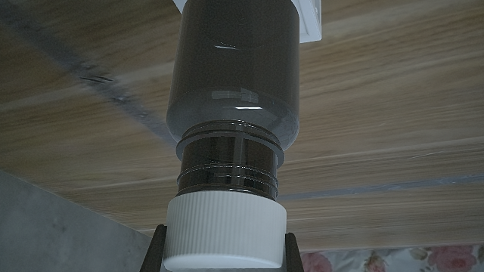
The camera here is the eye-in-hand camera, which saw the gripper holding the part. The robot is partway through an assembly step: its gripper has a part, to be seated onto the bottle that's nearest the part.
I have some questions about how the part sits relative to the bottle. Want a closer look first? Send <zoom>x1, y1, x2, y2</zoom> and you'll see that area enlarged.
<zoom>150, 92, 330, 272</zoom>
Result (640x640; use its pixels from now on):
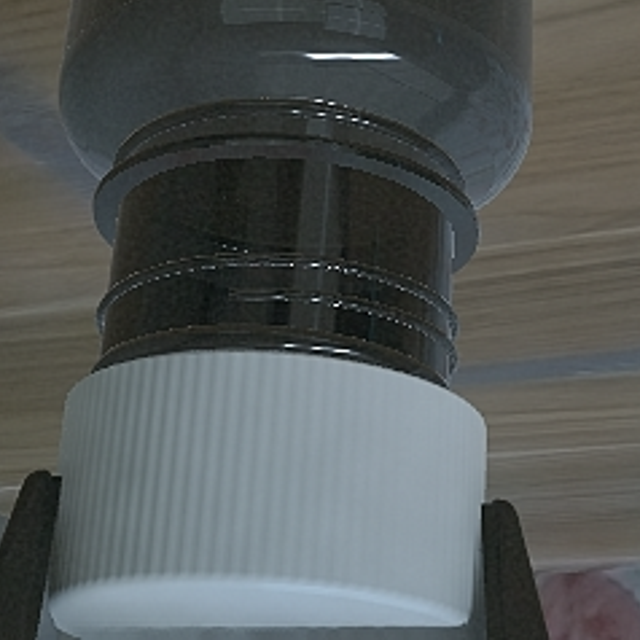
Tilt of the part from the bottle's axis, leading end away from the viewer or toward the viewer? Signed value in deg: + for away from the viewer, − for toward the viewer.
-0.4
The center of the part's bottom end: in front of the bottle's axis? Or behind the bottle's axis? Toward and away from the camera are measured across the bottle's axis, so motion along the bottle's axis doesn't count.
In front
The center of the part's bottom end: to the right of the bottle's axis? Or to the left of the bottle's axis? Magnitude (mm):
Right, 0.5 mm
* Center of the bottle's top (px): (271,409)
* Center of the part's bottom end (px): (275,421)
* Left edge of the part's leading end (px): (66,407)
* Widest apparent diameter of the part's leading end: 421 px
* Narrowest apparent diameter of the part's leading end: 126 px
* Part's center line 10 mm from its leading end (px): (268,533)
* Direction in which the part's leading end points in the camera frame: [0.05, -0.89, 0.44]
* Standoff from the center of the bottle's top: 1.8 mm
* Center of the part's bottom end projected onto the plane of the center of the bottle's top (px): (277,402)
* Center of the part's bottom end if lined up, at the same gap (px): (269,427)
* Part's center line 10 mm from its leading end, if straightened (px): (267,532)
